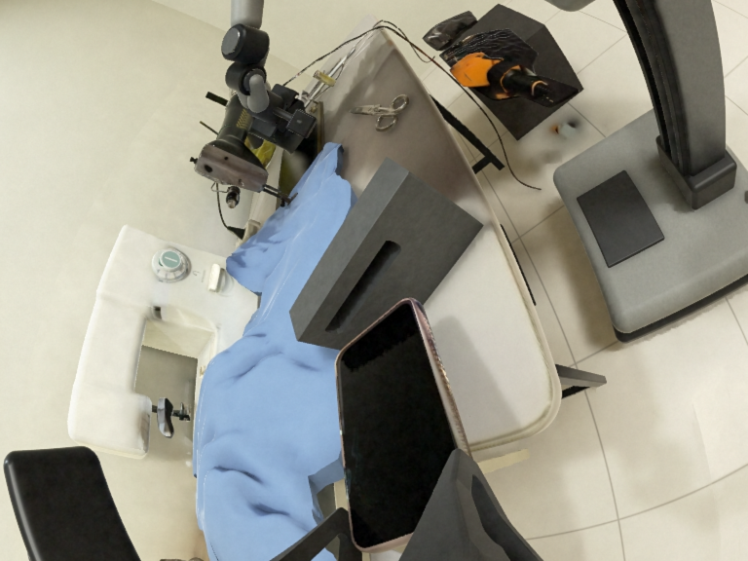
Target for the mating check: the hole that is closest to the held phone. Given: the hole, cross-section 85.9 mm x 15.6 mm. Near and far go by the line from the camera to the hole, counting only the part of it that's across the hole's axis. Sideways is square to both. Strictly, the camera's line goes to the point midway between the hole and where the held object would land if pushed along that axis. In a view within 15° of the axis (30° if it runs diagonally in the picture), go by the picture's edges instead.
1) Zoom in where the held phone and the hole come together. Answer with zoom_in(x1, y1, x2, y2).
zoom_in(190, 90, 630, 530)
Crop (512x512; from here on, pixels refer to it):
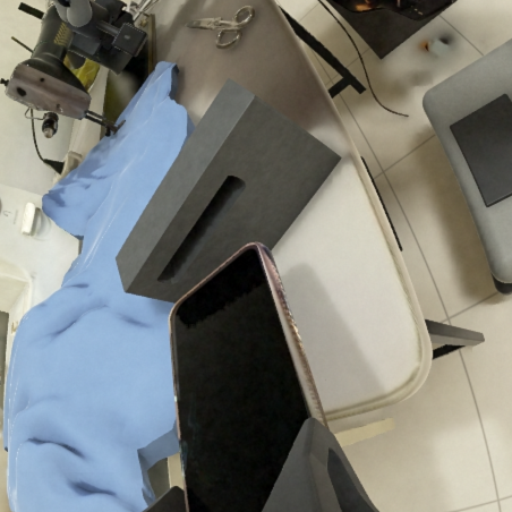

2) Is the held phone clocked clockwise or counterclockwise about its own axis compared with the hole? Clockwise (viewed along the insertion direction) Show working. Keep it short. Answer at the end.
Across its leading end, its midline runs from [180, 304] to [252, 245]
Matched to the hole, that would run from [187, 308] to [245, 240]
So it's rolled about 11° clockwise
=> clockwise

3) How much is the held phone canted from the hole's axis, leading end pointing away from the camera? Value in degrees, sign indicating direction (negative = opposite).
9

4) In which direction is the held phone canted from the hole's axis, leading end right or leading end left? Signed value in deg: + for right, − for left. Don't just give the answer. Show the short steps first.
Leading end at [214, 276]
50 mm back along its center line: [225, 337]
If it were straight, that would be at [247, 337]
The difference has a component of 19.1 px left
At about 1.85 px/mm, that's 19.1 / 1.85 = 10.3 mm
Its rear end leans asin(10.3 / 50) = 12° that way, so its leading end points right
=> 12

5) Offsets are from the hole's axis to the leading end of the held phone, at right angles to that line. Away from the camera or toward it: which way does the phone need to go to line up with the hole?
toward

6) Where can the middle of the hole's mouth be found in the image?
[200, 234]

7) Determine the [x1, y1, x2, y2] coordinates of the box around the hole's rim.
[156, 176, 245, 283]

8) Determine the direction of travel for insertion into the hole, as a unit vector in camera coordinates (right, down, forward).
[-0.36, -0.57, 0.74]

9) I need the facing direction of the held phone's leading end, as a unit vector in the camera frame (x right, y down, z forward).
[-0.12, -0.54, 0.83]

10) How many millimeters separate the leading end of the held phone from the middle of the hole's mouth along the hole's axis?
15.7 mm

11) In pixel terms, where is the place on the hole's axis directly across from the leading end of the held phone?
[208, 250]

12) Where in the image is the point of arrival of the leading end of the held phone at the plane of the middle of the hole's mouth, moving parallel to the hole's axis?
[206, 260]
